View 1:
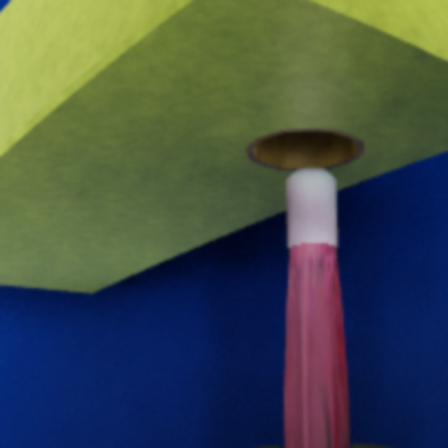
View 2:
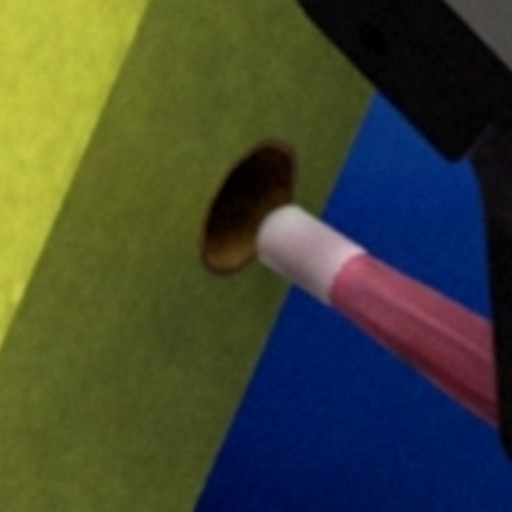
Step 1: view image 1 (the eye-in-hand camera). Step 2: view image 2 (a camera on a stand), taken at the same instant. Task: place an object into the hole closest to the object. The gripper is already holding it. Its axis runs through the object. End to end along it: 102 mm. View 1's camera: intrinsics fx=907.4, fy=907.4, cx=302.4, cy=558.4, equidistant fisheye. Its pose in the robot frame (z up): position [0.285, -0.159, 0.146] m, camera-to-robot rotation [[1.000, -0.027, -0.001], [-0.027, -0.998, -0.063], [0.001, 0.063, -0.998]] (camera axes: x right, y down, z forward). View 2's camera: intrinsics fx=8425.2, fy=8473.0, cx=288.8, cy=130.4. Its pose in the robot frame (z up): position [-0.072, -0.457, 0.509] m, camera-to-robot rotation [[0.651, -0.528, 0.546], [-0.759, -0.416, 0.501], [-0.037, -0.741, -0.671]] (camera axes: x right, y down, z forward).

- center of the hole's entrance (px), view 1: [305, 150]
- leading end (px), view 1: [310, 170]
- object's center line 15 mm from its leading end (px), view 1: [314, 312]
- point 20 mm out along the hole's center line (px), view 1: [311, 340]
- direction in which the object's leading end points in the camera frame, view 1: [-0.02, -0.99, -0.16]
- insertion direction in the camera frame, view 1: [-0.03, -1.00, -0.06]
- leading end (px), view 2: [268, 227]
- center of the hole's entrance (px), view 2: [248, 207]
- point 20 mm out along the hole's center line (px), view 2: [443, 315]
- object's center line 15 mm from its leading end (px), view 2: [413, 322]
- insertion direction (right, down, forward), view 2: [-0.76, -0.42, 0.50]
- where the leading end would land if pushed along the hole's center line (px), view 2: [253, 218]
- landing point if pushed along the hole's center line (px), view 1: [310, 156]
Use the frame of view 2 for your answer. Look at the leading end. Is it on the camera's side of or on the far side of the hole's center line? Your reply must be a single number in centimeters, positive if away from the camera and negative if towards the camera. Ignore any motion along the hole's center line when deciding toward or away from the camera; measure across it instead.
+0.16
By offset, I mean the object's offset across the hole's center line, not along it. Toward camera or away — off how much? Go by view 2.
1.6 mm away from the camera.
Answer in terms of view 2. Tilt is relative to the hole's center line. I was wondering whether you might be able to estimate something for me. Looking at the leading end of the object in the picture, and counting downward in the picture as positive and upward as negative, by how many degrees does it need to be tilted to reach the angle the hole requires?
+3.6°
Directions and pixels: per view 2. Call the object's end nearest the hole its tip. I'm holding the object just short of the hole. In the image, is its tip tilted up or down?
Up
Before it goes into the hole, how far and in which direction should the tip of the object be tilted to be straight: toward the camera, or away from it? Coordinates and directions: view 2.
4.0° away from the camera
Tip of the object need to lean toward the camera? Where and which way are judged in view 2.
No
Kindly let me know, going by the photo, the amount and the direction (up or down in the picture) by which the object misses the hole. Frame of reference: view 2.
Down, 0.6 mm
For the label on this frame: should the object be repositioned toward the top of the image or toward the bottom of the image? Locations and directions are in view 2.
Top
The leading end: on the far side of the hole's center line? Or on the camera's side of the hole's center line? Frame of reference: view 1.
far side
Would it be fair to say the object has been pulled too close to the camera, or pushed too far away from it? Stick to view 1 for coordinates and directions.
pushed
